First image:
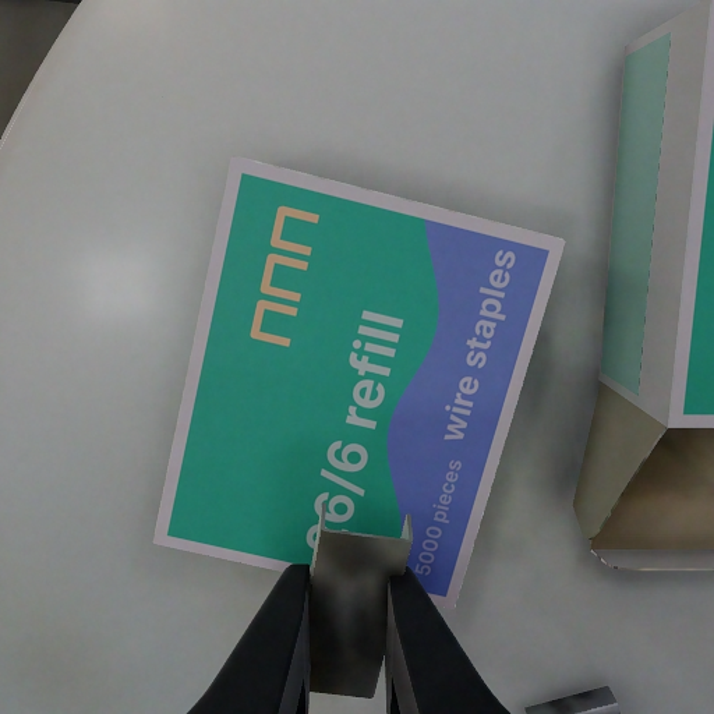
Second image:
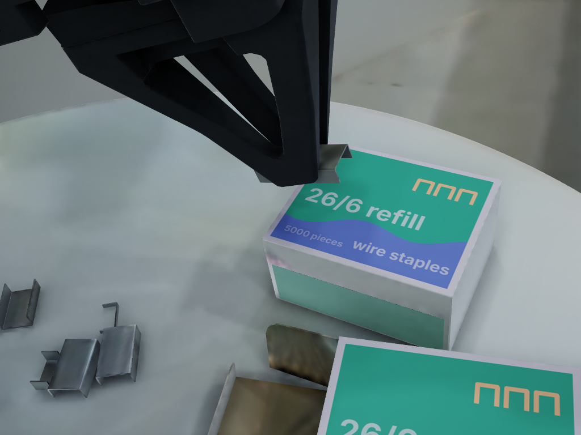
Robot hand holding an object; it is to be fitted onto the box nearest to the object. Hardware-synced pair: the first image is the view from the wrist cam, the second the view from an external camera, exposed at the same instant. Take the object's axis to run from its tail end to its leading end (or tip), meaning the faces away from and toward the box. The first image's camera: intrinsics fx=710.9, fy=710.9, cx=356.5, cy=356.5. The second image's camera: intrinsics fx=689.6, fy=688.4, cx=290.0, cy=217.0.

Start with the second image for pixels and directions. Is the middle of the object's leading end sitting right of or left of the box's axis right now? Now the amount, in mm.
24 mm left
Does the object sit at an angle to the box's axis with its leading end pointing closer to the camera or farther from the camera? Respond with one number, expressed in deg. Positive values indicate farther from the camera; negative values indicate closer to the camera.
-3.9
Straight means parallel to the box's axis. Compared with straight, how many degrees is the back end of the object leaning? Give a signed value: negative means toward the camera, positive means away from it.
+3.9°
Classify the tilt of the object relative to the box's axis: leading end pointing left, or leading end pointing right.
right
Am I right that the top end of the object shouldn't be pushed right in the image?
No
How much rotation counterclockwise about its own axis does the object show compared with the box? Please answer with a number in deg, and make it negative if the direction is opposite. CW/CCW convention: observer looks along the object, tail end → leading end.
4.7
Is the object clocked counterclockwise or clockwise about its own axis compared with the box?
counterclockwise
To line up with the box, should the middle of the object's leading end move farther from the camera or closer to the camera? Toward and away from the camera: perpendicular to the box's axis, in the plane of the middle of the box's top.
closer
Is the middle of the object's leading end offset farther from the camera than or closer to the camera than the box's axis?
farther
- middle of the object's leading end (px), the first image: (349, 589)
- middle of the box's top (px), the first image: (350, 399)
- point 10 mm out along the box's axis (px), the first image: (350, 416)
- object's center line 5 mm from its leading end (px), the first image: (349, 615)
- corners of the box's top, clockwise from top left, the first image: (229, 152), (569, 238), (455, 612), (150, 545)
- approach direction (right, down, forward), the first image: [-0.01, -0.21, 0.98]
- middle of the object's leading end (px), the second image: (305, 169)
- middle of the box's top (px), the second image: (382, 208)
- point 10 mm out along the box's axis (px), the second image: (381, 187)
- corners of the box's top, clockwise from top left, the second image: (327, 139), (502, 179), (452, 297), (260, 238)
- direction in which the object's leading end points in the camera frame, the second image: [0.35, 0.69, 0.63]
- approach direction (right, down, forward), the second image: [0.13, 0.68, 0.72]
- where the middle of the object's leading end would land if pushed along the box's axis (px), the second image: (310, 202)
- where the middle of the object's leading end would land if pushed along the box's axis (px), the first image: (349, 541)
